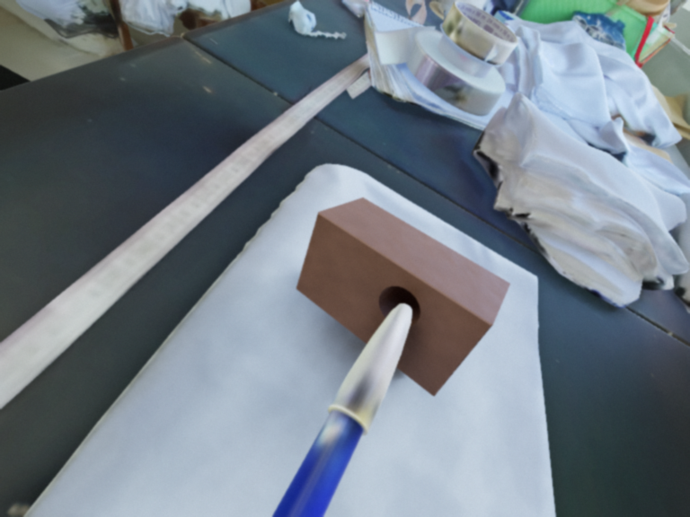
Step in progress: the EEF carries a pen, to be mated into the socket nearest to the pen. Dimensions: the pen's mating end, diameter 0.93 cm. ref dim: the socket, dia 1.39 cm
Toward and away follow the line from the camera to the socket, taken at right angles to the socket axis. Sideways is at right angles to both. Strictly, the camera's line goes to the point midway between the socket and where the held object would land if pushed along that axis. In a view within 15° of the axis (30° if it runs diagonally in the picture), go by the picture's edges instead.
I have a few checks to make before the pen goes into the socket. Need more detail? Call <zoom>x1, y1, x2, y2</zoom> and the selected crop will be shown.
<zoom>300, 260, 470, 430</zoom>
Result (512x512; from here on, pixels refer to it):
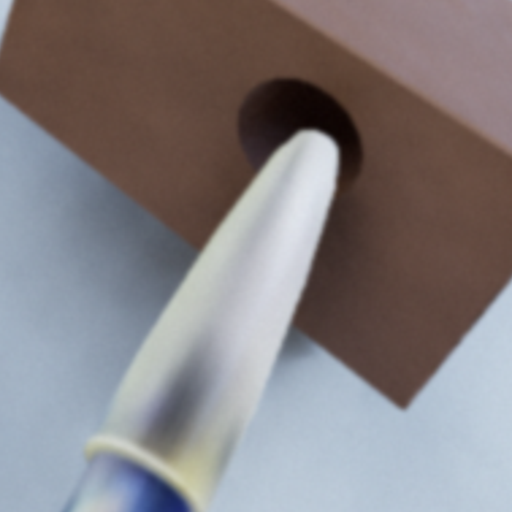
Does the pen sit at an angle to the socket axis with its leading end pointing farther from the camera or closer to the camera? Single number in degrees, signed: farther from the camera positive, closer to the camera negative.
-13
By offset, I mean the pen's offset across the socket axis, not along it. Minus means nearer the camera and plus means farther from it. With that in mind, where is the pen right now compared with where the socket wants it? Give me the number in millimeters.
-4 mm
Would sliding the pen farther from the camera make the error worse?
No
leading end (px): x=318, y=143
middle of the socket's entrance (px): x=297, y=140
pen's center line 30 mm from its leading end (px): x=179, y=413
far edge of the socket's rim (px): x=261, y=178
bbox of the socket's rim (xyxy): [237, 78, 362, 201]
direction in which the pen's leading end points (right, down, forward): [0.48, -0.59, 0.65]
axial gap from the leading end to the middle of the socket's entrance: 0.3 cm
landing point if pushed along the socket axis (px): x=332, y=128
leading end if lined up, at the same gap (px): x=283, y=155
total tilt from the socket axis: 18°
